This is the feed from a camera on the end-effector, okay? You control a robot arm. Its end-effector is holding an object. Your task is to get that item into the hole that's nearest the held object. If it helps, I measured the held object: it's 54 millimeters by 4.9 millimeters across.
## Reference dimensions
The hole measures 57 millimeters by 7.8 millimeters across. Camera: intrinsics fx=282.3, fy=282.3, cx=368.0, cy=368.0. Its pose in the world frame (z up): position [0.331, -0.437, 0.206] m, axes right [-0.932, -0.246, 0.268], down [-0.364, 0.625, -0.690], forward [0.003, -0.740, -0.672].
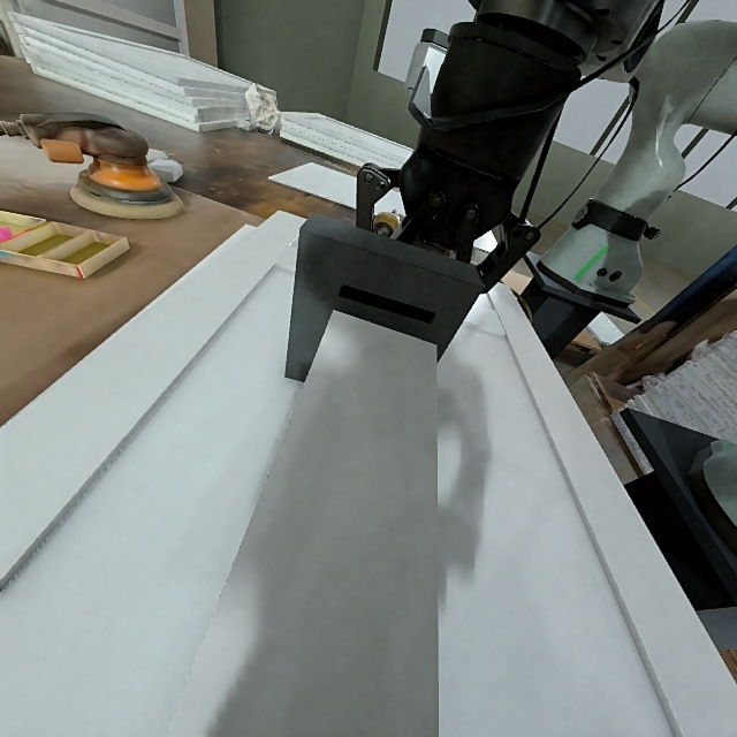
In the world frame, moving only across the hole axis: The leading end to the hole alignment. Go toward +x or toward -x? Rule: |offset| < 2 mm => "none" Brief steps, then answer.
Move to the right ≈ 0.0 mm, along [-0.96, -0.15, 0.23]
Move away from the viewer ≈ 1.5 mm, along [-0.22, -0.03, -0.97]
x: 0.0 × -0.96 + 1.5 × -0.22 = -0.3 mm
=> none

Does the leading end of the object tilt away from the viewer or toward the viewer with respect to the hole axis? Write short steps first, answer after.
If it were straight, the object would be seen about 35° from end-on
It's seen about 41° from end-on
Its tail end leans 41 - 35 = 6° away from the viewer, so its leading end points toward the viewer
=> Toward

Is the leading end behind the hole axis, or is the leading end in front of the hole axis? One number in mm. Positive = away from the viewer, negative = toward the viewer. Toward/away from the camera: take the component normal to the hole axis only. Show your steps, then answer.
Leading end at [384, 331], hole at [387, 304]
Gap along the axis ≈ 28.5 mm
Pushed straight in, it lands at [387, 302]
Its miss has a component of 2.4 px toward the viewer
Scale that way ≈ 1.56 px/mm
Offset = 2.4 / 1.56 = 1.5 mm
=> -1.5

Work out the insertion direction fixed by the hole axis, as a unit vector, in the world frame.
[0.15, -0.99, 0.00]

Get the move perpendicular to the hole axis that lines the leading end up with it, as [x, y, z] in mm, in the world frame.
[-0.3, -0.1, -1.5]

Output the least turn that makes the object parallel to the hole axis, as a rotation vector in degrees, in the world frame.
[6, 1, 2]

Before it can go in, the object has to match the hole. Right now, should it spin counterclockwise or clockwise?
counterclockwise

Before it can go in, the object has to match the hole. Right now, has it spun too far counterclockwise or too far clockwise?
clockwise

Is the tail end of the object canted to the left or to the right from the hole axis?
Left
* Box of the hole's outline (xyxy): [337, 283, 436, 324]
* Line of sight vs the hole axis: 30 degrees
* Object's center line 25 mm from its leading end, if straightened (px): [381, 364]
